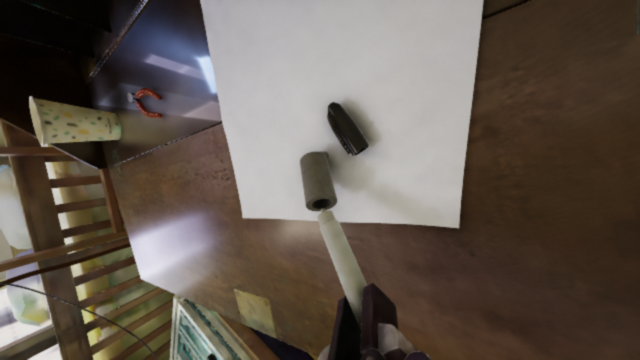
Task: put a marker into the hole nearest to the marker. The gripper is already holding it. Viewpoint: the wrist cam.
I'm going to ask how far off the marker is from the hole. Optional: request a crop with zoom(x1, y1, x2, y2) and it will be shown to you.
zoom(280, 170, 390, 280)
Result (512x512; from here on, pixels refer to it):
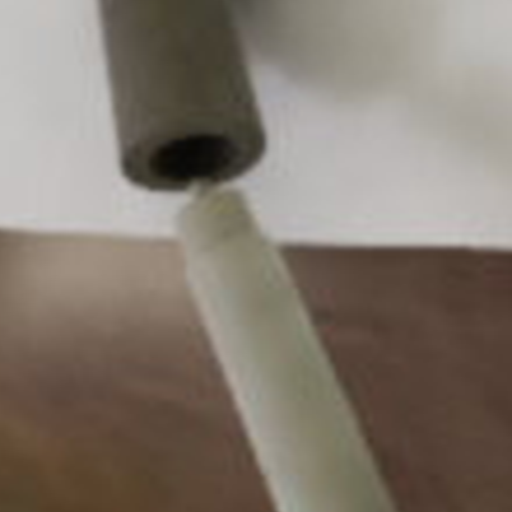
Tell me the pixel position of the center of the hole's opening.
[194, 158]
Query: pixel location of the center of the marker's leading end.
[197, 179]
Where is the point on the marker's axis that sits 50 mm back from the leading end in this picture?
[312, 455]
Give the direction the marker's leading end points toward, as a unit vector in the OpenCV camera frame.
[-0.34, -0.75, 0.57]
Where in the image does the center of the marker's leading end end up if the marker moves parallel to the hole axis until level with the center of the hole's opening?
[194, 164]
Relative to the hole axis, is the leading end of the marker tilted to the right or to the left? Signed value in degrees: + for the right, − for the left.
-10.5
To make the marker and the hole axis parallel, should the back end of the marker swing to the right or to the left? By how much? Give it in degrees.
Left, 10.5 deg
